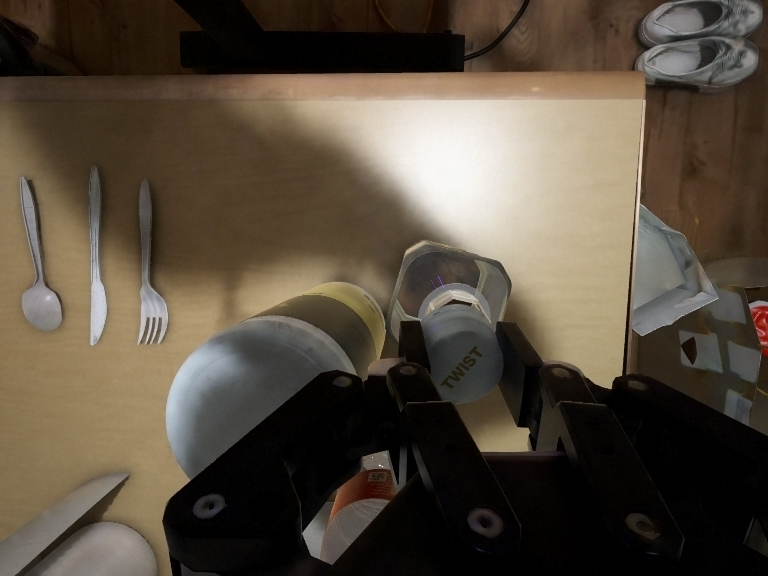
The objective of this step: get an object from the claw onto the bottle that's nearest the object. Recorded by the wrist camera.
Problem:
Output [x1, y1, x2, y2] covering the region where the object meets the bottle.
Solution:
[370, 250, 540, 420]
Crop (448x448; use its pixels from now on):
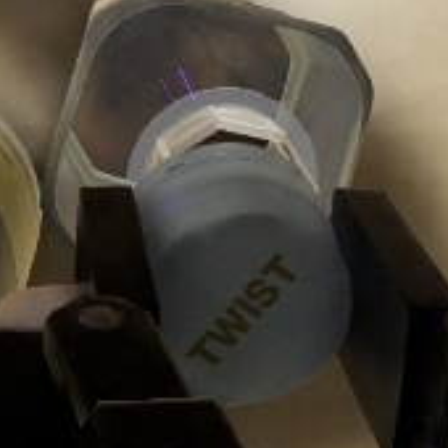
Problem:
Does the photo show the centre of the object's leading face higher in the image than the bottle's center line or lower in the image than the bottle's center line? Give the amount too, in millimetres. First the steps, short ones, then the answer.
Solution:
Leading end at (218, 239), bottle at (232, 204)
Gap along the axis ≈ 5.9 mm
Pushed straight on, it lands at (215, 230)
Its miss has a component of 26.7 px down in the image
Scale that way ≈ 6.4 px/mm
Offset = 26.7 / 6.4 = 4.2 mm
So: 4.2 mm lower
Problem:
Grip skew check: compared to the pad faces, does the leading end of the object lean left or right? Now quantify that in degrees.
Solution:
0°
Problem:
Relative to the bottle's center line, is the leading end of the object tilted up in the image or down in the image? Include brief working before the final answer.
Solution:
Leading end at (218, 239)
20 mm back along its center line: (242, 306)
If it were straight, that would be at (230, 274)
The difference has a component of 33.1 px down in the image
At about 7.36 px/mm, that's 33.1 / 7.36 = 4.5 mm
Its rear end leans asin(4.5 / 20) = 13° that way, so its leading end points up in the image
So: Up
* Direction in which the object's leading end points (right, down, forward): [-0.02, -0.33, 0.94]
